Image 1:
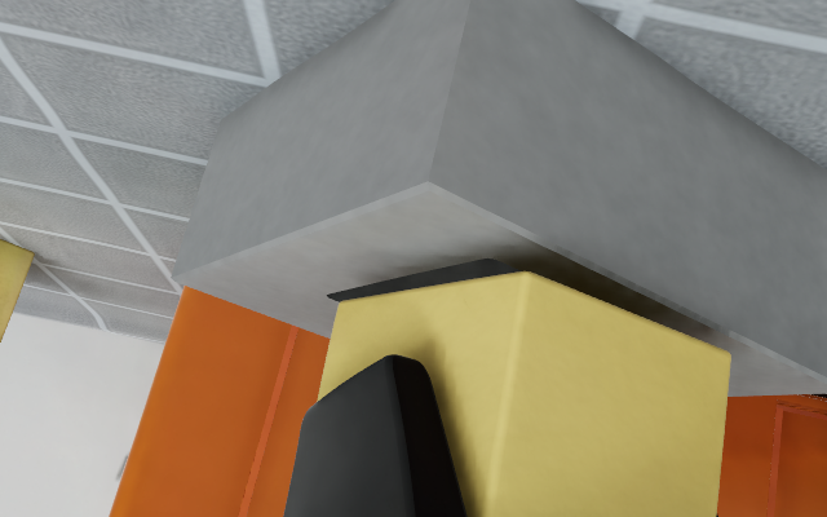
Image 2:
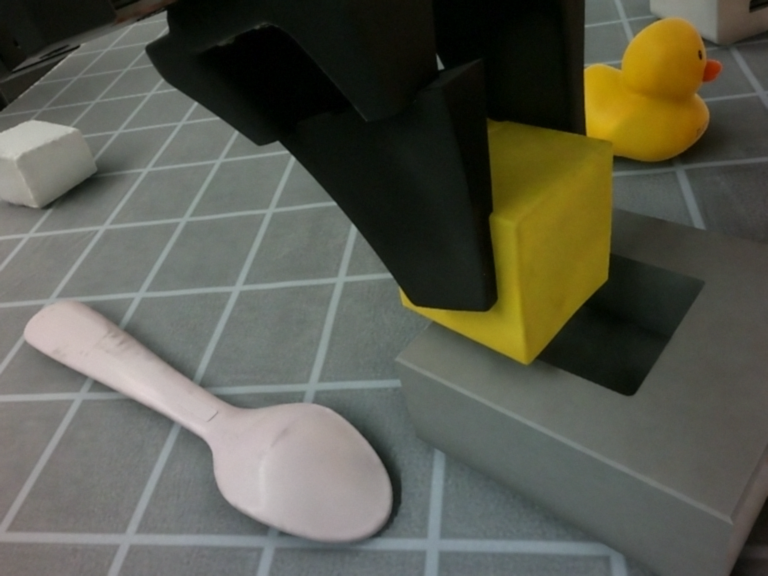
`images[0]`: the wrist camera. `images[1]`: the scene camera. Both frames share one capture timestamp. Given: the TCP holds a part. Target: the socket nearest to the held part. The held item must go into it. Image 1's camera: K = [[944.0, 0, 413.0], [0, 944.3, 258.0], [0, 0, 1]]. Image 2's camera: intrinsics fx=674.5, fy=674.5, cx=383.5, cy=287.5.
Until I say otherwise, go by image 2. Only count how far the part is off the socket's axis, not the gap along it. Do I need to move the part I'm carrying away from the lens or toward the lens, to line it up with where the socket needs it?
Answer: I need to move it toward the lens.
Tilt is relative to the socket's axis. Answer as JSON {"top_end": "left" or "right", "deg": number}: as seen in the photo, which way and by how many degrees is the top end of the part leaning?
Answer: {"top_end": "right", "deg": 2}
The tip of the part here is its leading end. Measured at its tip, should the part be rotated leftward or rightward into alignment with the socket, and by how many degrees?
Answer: Rightward, 2°
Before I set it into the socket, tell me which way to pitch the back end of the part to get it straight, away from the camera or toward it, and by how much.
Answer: Toward the camera by 3°
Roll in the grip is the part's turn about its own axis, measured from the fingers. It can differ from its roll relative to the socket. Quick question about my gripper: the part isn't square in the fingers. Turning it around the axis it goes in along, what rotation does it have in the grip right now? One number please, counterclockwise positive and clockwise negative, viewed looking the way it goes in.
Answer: -6°
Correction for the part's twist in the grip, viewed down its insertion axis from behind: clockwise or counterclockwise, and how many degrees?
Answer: Counterclockwise 6°
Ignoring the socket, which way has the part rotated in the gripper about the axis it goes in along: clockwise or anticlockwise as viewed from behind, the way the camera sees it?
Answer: clockwise
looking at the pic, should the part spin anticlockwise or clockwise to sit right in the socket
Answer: anticlockwise
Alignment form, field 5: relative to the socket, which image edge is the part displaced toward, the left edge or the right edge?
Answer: Left edge
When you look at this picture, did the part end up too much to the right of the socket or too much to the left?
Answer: left
